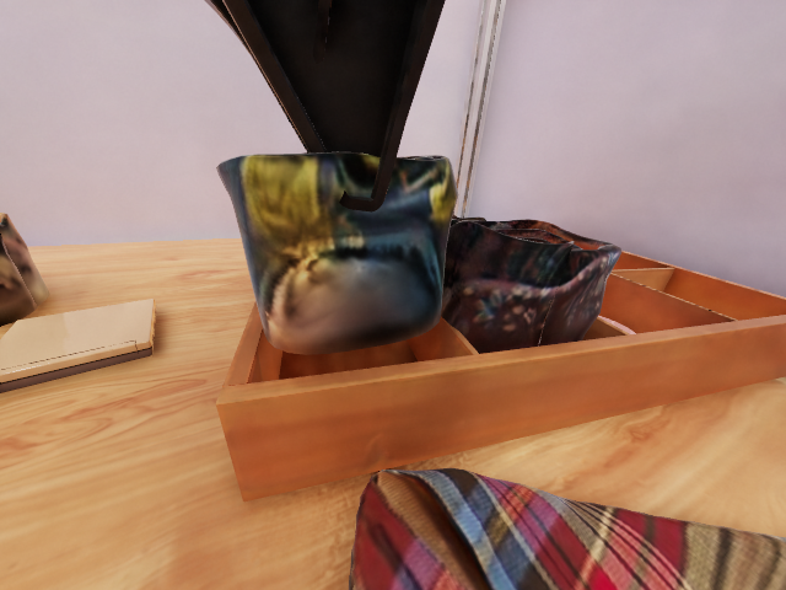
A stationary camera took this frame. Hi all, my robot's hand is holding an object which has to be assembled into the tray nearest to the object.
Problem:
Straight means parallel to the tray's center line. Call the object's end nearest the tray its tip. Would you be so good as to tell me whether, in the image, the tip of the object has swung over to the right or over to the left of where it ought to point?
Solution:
It has swung 4° over to the right.
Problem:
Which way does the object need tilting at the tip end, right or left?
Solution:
Left
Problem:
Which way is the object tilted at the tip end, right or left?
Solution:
Right
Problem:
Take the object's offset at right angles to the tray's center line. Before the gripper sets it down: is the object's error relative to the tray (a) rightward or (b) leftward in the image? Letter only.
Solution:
b
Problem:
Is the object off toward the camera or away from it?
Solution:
away
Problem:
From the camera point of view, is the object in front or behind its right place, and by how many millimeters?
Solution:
Behind, 5.6 mm
